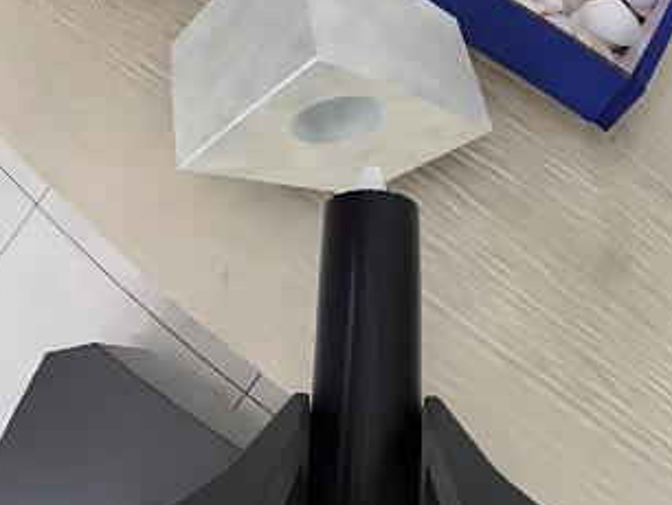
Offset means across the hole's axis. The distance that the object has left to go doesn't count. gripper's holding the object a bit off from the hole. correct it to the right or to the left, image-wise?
to the left

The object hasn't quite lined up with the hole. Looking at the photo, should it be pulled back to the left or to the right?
It should be pulled back to the left.

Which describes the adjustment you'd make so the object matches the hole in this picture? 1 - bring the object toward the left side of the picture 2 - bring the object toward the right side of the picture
1

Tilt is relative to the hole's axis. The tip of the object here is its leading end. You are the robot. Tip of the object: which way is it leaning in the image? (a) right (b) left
a

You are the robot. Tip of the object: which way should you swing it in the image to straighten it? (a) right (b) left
b

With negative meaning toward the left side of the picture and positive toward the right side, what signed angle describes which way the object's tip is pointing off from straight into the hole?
+12°

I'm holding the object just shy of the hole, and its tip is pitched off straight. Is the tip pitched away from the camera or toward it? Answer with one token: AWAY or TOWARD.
AWAY

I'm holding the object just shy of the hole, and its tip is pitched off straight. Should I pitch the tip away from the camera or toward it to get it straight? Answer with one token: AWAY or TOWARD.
TOWARD
